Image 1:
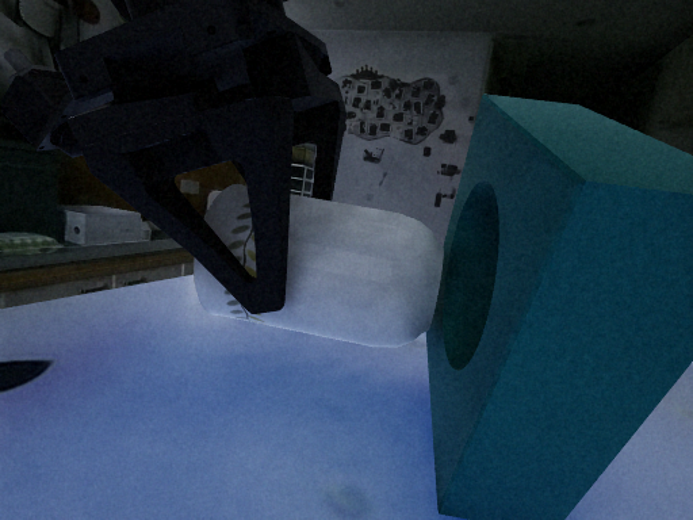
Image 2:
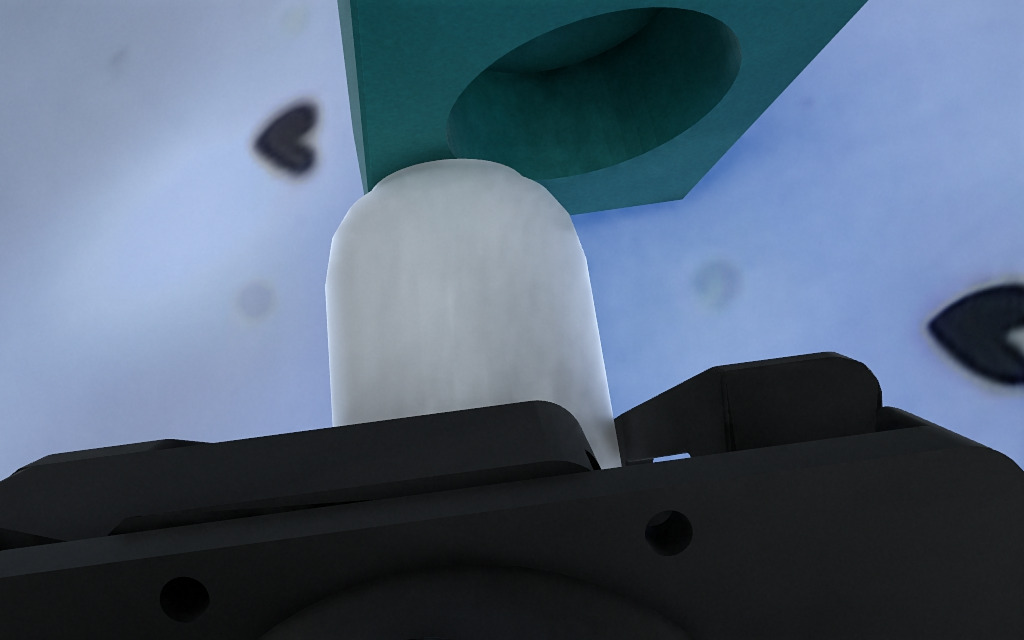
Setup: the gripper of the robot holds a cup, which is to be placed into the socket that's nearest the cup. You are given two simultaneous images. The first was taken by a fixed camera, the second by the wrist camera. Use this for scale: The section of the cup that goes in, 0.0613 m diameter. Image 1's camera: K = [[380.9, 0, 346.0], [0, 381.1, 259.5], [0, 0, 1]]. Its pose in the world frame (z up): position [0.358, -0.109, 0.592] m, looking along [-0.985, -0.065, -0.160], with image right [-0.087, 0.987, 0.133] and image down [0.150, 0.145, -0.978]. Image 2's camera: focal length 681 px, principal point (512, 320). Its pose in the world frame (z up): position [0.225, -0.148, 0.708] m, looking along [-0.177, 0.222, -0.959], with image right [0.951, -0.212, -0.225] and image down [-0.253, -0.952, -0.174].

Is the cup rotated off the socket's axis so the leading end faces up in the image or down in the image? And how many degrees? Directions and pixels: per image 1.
2.2 degrees down
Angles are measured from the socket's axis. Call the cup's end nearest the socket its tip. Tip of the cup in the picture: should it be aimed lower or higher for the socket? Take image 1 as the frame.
higher
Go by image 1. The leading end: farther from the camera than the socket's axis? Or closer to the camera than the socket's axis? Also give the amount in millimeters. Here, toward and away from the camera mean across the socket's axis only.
40.3 mm farther
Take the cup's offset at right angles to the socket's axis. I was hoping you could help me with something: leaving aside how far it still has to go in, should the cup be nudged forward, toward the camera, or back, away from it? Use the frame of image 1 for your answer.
forward
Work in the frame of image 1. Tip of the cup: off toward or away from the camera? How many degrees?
Toward, 4.5°
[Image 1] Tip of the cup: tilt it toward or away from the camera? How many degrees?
Away, 4.5°
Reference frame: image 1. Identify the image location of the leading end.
(434, 288)
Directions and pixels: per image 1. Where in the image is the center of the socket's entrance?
(465, 274)
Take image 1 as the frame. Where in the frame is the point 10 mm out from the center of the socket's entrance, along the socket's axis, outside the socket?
(435, 270)
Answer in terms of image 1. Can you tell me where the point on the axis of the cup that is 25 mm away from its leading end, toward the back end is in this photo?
(379, 278)
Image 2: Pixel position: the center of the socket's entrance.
(591, 110)
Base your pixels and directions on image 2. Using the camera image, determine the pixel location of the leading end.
(448, 195)
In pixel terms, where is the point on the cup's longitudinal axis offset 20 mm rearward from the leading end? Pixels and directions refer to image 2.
(457, 273)
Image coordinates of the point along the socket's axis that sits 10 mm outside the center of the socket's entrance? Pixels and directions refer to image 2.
(602, 152)
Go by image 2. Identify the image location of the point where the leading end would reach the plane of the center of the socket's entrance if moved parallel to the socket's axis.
(446, 185)
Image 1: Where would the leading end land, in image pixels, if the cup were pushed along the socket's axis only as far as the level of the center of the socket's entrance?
(440, 289)
